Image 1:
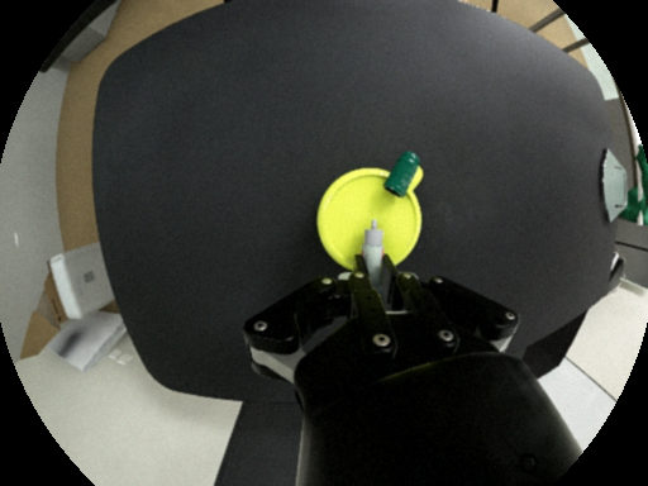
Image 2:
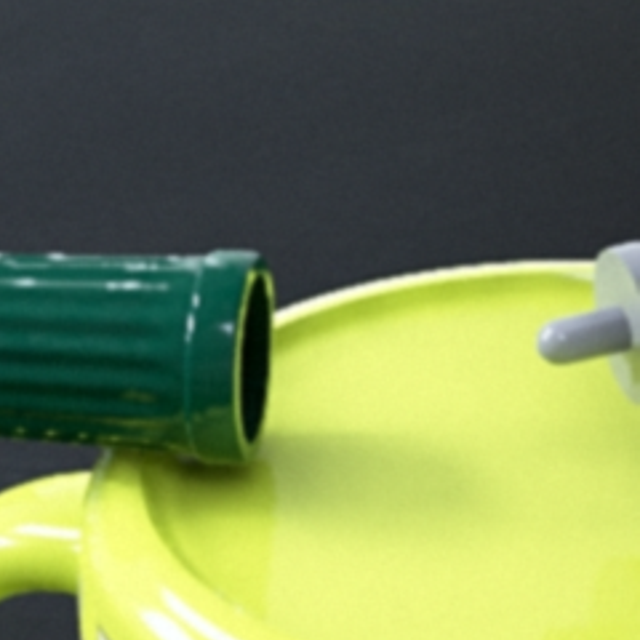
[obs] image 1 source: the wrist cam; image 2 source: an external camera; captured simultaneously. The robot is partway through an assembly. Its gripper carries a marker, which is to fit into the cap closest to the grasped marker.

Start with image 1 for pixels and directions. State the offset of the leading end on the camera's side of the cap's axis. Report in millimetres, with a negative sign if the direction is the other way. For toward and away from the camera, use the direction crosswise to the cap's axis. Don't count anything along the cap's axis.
5

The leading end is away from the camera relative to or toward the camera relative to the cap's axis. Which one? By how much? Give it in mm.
Toward, 5 mm

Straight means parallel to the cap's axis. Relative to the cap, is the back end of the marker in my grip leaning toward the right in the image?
Yes

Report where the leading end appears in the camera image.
(374, 219)

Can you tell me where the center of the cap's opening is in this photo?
(392, 192)

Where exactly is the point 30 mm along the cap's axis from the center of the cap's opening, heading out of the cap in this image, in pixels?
(373, 226)

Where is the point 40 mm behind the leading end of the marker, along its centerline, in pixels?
(371, 273)

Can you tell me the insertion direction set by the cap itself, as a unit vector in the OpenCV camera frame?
[0.48, -0.86, -0.18]

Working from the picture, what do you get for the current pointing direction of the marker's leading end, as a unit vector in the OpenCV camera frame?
[0.03, -0.99, -0.13]

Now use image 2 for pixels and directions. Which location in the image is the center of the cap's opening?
(255, 359)

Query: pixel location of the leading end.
(537, 348)

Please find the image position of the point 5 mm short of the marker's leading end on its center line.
(594, 334)

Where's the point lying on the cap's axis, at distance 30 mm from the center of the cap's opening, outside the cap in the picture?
(606, 377)

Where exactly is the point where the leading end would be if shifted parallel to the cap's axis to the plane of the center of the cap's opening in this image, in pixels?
(247, 334)

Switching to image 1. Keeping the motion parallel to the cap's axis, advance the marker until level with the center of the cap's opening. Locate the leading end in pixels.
(390, 189)

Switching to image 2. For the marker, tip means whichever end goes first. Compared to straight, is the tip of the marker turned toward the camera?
Yes

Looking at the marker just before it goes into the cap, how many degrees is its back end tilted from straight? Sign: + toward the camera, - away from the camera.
-22.7°
